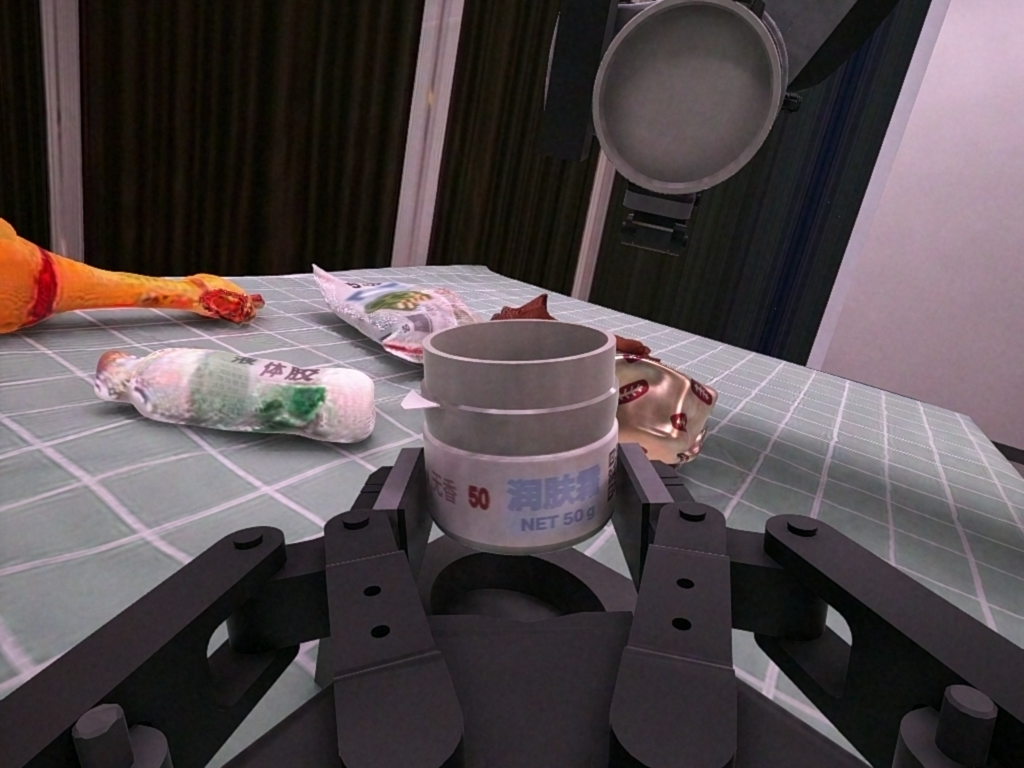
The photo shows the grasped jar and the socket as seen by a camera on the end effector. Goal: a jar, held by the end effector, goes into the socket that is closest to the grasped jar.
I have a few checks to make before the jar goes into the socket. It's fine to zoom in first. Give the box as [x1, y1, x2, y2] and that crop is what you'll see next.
[200, 168, 800, 768]
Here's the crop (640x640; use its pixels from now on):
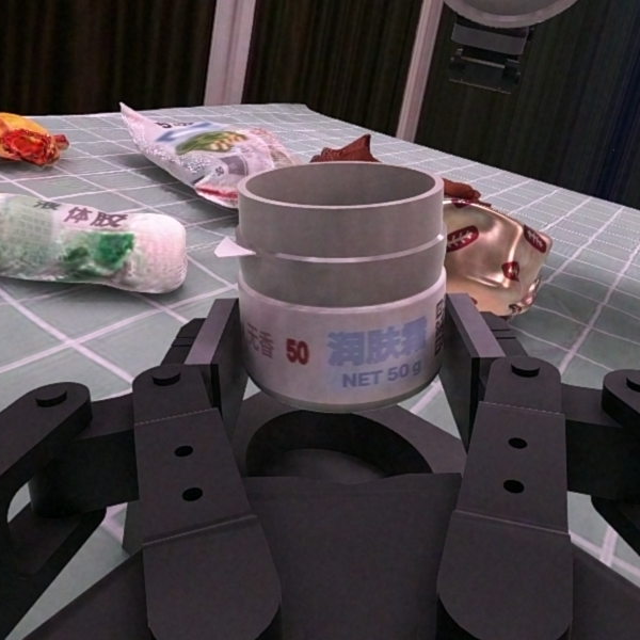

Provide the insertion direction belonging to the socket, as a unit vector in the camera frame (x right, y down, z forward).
[-0.20, 0.93, 0.30]

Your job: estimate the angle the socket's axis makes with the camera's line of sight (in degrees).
52.3

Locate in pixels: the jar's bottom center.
[342, 363]

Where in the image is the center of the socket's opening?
[342, 467]

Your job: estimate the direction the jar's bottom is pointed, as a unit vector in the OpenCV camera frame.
[0.02, 0.95, 0.30]

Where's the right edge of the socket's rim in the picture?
[438, 494]

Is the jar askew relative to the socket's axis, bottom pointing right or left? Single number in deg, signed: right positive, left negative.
12.6

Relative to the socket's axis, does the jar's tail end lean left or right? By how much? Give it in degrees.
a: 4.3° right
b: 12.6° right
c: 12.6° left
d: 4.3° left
c

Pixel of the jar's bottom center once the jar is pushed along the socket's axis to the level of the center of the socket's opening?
[319, 461]

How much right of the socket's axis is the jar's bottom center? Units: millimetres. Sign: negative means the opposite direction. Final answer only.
-6.3

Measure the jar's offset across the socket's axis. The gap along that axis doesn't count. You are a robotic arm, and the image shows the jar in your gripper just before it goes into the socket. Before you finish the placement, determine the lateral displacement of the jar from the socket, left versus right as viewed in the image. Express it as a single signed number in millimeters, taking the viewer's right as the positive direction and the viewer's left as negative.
-6.3 mm

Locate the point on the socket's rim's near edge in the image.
[326, 540]

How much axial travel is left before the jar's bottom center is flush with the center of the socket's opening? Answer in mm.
29.6 mm

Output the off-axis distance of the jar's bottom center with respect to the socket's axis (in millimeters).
6.3
